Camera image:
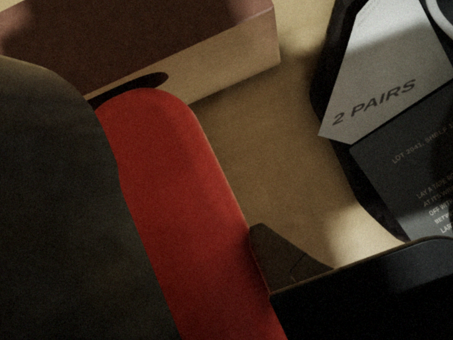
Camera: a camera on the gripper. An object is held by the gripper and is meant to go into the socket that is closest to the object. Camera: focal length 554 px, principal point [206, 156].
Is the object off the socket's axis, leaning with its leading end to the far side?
Yes

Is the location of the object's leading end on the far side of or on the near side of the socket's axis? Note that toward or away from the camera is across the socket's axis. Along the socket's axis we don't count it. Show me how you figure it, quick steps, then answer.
Leading end at [125, 96], socket at [116, 96]
Gap along the axis ≈ 6.1 mm
Pushed straight in, it lands at [117, 77]
Its miss has a component of 18.2 px to the near side
Scale that way ≈ 0.88 px/mm
Offset = 18.2 / 0.88 = 20.7 mm
So: Near side

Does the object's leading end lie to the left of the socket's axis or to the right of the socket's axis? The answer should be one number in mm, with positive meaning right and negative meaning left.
2.5
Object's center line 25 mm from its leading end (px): [154, 175]
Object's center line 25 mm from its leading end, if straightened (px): [157, 175]
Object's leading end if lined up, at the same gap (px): [123, 113]
